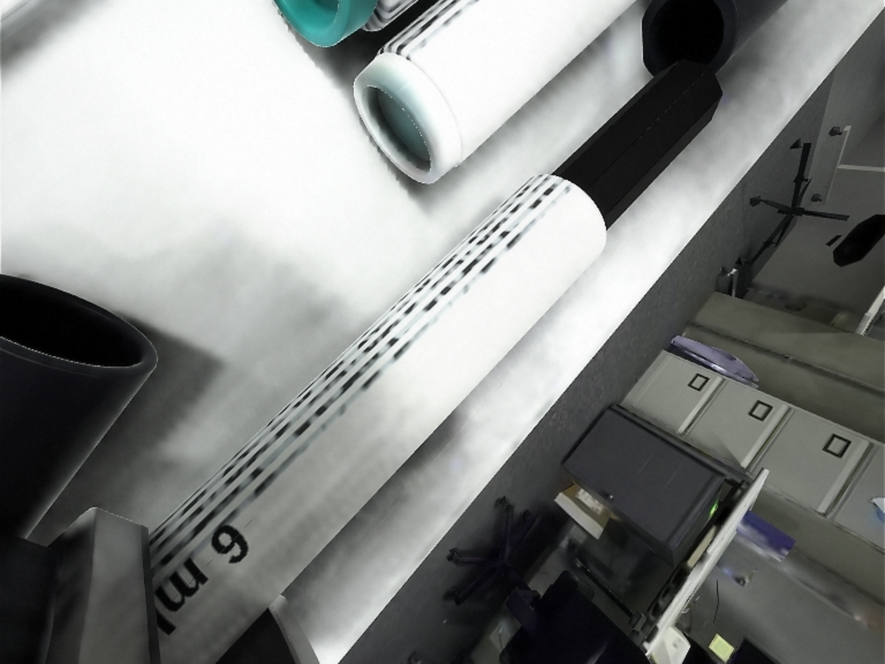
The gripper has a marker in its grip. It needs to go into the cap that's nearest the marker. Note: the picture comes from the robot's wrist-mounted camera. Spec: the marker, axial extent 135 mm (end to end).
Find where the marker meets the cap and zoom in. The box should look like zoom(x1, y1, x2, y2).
zoom(475, 0, 885, 410)
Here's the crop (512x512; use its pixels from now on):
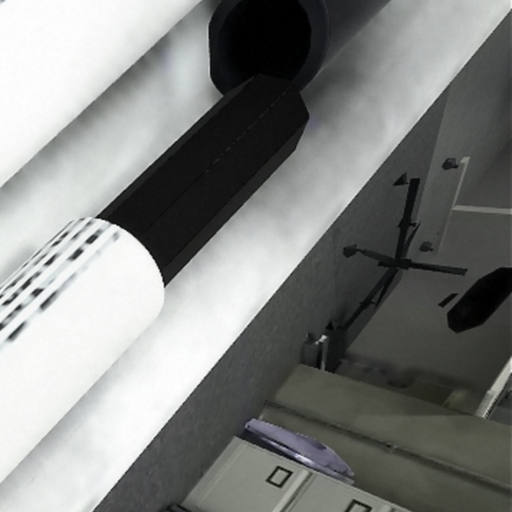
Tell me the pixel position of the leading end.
(260, 121)
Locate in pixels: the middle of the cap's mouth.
(262, 45)
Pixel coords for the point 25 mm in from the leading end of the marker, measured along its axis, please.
(165, 216)
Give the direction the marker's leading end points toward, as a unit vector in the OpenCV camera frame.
[0.69, -0.68, 0.23]
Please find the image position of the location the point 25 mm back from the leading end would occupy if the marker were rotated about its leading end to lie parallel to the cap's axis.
(161, 216)
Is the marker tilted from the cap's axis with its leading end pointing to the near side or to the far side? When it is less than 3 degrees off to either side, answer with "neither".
neither
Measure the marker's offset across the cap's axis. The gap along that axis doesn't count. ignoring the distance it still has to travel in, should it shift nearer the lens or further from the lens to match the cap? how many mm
further from the lens, 2.6 mm
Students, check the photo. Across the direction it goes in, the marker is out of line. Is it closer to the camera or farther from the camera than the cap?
Closer
